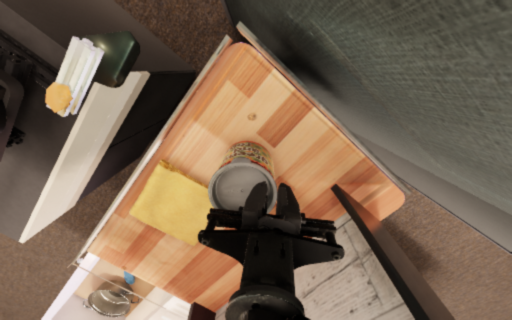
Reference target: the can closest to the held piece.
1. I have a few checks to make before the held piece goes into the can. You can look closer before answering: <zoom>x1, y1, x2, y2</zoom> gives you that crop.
<zoom>160, 120, 290, 250</zoom>
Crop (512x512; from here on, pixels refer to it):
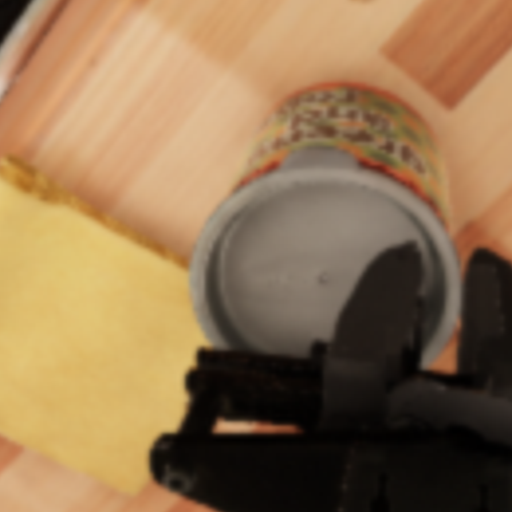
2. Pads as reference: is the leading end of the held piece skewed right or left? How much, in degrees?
Hard to tell from this view: probably between 12 degrees left and 21 degrees right. A closer look or another angle would help.
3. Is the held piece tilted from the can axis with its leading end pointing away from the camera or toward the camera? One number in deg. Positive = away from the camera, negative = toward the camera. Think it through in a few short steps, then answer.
If it were straight, the held piece would be seen about 33° from end-on
It's seen about 29° from end-on
Its tail end leans 33 - 29 = 4° toward the camera, so its leading end points away from the camera
=> 4
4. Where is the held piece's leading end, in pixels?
[328, 278]
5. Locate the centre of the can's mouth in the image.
[330, 266]
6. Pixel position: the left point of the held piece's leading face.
[216, 261]
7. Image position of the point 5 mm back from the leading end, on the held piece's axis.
[326, 288]
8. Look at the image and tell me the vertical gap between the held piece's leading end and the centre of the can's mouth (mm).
5.5 mm
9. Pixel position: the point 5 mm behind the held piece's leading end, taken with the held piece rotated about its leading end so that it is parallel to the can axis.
[326, 289]
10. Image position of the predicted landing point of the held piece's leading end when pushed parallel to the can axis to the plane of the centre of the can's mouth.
[330, 266]
